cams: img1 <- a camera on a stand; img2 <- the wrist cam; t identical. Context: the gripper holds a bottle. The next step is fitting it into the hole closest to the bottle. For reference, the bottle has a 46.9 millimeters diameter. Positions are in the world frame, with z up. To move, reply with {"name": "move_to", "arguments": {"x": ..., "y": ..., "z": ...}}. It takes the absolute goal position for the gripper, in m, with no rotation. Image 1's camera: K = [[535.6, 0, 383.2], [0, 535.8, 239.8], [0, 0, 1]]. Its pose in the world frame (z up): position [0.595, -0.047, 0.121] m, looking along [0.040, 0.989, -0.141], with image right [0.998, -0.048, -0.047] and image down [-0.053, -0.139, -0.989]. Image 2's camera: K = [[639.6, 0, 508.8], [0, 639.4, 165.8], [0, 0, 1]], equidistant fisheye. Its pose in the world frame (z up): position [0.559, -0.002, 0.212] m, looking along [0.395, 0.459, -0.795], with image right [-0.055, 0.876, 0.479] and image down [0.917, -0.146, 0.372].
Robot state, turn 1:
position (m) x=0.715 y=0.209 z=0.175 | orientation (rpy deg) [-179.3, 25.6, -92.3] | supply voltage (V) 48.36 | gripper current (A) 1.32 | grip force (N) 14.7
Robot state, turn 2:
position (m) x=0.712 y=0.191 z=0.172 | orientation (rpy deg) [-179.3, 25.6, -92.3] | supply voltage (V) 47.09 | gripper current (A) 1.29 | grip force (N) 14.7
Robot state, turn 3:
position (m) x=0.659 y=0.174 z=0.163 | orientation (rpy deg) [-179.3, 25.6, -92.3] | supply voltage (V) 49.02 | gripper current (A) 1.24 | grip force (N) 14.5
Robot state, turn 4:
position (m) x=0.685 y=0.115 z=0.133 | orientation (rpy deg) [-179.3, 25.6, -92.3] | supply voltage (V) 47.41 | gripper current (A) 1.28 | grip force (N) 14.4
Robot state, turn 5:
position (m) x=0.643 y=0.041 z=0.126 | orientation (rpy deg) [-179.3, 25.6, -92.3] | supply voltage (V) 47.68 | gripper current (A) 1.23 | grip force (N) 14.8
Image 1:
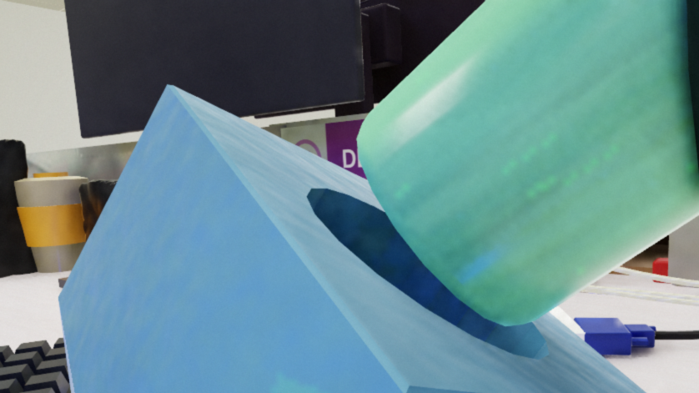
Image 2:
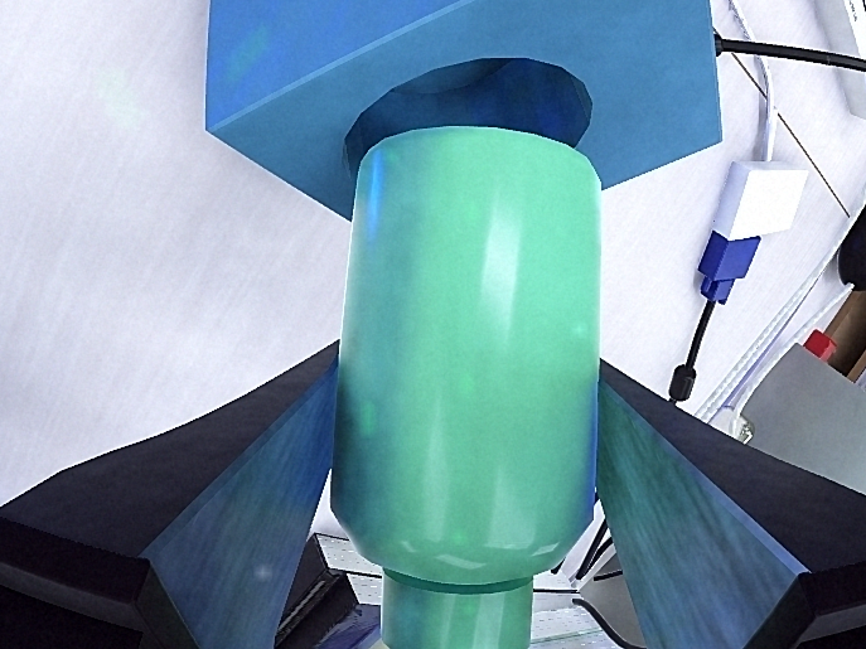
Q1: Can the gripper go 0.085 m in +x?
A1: {"name": "move_to", "arguments": {"x": 0.728, "y": 0.041, "z": 0.126}}
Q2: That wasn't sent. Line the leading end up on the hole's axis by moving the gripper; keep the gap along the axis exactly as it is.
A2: {"name": "move_to", "arguments": {"x": 0.645, "y": 0.042, "z": 0.125}}
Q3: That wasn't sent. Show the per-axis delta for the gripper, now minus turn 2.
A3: x=-0.069 y=-0.150 z=-0.046
